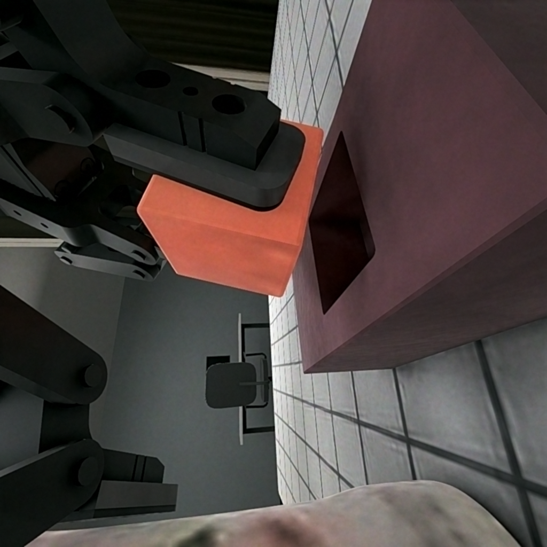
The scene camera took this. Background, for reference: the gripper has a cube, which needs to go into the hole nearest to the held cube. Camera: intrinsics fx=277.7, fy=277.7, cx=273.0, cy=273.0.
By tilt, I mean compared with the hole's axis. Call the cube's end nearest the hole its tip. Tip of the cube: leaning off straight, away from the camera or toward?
Toward
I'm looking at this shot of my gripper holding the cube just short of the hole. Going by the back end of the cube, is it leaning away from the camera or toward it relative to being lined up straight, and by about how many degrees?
Away from the camera, 10°
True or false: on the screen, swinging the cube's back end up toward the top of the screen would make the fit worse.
True
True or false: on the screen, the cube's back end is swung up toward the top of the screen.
True
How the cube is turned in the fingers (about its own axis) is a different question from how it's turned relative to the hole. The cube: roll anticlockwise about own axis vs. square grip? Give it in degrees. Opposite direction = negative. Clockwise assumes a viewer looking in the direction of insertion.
-7
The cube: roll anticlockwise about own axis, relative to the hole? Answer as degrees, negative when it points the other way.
-6
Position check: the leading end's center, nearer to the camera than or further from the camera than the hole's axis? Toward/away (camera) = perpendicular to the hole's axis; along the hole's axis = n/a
Nearer
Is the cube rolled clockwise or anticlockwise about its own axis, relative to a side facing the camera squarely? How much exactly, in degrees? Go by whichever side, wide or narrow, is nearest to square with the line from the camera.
Anticlockwise, 34°
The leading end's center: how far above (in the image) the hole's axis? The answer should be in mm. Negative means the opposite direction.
2.1
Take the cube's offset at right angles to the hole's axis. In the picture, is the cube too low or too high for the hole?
It's too high in the picture.
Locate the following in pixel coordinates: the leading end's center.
(301, 223)
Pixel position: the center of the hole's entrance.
(331, 231)
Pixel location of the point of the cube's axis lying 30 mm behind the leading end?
(198, 199)
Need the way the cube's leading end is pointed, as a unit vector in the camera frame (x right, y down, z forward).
[0.97, 0.22, 0.00]
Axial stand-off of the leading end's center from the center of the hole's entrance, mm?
9.6 mm
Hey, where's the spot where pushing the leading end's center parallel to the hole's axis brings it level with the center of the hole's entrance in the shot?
(333, 224)
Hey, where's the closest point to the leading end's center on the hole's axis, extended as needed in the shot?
(299, 230)
